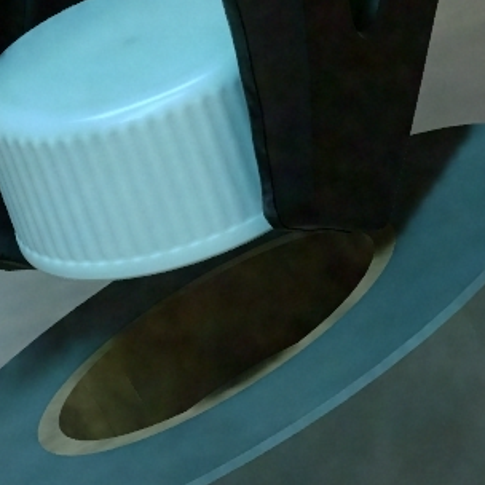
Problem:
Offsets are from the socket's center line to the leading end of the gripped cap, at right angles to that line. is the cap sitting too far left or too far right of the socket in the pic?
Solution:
too far right
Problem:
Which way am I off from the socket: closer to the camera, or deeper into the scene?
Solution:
Deeper into the scene.
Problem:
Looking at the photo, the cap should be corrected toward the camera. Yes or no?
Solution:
Yes
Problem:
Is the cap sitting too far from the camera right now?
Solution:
Yes
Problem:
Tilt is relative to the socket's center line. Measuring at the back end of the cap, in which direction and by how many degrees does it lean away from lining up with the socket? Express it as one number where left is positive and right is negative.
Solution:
-10.4°
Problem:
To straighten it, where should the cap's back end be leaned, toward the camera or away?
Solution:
It should be leaned away from the camera.
